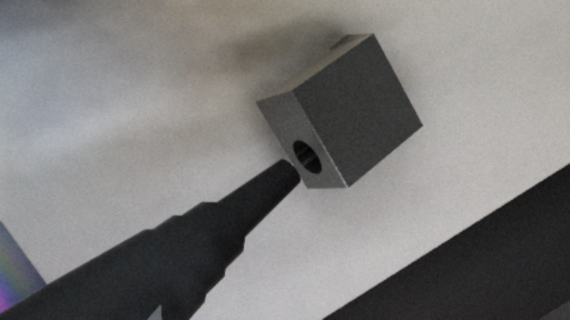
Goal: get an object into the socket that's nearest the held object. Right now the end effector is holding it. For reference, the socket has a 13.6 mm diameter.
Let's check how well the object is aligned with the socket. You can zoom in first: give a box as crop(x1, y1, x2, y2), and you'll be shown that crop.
crop(190, 100, 350, 260)
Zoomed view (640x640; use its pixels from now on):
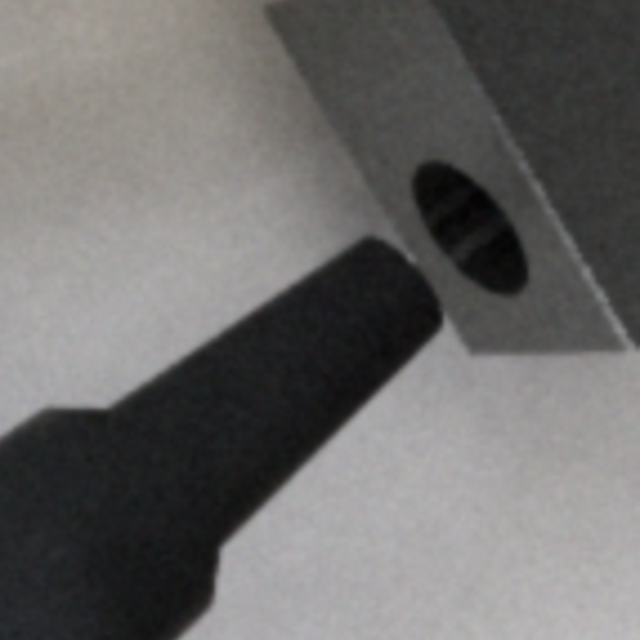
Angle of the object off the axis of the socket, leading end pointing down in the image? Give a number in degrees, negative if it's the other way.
-1
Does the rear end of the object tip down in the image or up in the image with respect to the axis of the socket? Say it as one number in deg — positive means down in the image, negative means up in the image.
1
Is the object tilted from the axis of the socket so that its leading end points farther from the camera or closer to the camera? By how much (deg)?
0°
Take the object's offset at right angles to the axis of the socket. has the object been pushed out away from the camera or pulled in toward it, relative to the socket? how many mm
pulled in toward the camera, 1.8 mm
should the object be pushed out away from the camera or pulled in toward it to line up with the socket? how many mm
pushed out away from the camera, 1.8 mm
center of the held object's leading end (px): [399, 286]
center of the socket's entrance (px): [469, 229]
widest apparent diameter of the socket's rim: 161 px
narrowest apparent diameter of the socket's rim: 72 px
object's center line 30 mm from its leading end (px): [120, 510]
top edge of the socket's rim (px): [419, 165]
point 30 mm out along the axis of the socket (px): [198, 437]
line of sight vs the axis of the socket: 63°
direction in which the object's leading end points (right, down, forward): [0.71, -0.56, 0.42]
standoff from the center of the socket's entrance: 9.1 mm
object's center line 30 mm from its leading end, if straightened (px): [115, 503]
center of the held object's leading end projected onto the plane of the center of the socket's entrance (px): [478, 225]
